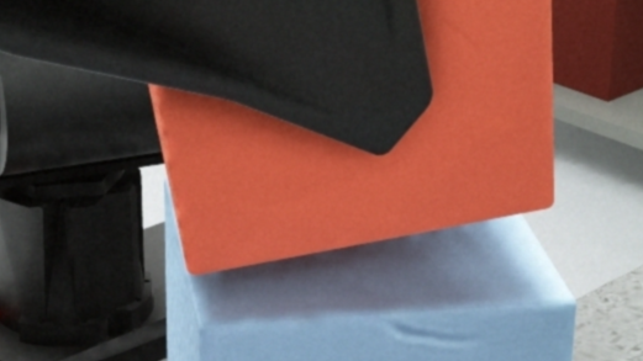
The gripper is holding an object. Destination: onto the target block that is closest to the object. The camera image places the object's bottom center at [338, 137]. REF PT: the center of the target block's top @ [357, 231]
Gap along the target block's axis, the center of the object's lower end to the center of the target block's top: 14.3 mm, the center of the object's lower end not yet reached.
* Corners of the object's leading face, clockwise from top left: [145, 72], [466, 13], [556, 211], [188, 280]
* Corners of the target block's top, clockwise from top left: [162, 170], [488, 152], [580, 300], [198, 325]
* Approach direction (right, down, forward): [-0.01, 0.91, 0.41]
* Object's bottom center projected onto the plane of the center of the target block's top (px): [336, 218]
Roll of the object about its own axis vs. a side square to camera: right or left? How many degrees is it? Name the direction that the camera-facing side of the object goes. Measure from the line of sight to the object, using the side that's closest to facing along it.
Right, 8°
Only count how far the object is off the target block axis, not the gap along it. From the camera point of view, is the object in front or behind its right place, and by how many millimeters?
Behind, 4.6 mm
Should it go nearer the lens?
Yes
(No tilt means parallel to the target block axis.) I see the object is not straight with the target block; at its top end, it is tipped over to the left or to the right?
It is tipped to the left.
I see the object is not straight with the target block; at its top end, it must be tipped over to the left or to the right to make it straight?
It must be tipped to the right.
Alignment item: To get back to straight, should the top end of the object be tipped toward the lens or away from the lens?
The top end should be tipped 15° away from the lens.
